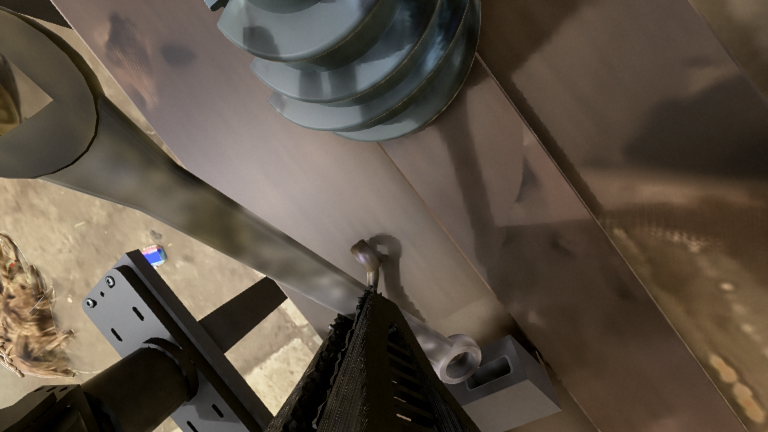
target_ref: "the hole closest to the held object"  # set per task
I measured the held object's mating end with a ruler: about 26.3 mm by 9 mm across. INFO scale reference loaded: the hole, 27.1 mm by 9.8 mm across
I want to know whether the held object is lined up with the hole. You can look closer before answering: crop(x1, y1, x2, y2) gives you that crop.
crop(400, 270, 540, 410)
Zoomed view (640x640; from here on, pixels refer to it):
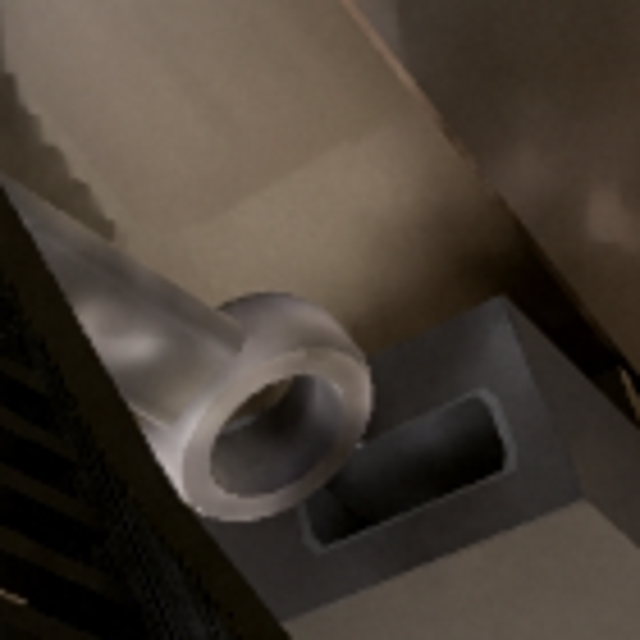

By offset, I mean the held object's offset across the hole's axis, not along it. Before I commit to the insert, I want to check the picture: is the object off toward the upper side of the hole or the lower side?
It's off toward the lower side in the picture.

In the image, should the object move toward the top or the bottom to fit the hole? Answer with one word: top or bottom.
top

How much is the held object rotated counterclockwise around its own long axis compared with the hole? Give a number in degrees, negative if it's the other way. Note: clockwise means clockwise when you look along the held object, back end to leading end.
20

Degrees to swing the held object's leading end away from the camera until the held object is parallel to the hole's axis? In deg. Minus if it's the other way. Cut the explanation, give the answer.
-3

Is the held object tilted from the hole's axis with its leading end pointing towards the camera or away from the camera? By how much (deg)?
away, 3°

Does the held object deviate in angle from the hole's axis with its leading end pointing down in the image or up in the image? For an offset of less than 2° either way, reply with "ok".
up

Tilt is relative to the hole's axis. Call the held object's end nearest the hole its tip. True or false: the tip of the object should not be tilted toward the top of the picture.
True

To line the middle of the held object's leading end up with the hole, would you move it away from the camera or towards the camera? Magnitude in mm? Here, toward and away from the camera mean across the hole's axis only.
away, 0.8 mm

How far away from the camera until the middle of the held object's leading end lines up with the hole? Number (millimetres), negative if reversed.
0.8

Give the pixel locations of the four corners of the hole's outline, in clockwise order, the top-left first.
x=298, y=475, x=483, y=391, x=512, y=467, x=316, y=551

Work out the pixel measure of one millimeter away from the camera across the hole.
7.5

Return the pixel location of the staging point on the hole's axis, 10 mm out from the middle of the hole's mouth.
x=356, y=435

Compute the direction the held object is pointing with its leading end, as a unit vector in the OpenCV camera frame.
[0.69, 0.55, 0.47]

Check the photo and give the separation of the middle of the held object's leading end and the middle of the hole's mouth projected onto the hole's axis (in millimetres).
15.5 mm

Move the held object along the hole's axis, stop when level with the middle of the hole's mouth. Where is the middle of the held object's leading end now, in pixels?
x=389, y=498

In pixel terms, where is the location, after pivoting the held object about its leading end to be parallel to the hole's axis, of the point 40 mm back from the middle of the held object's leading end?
x=119, y=276
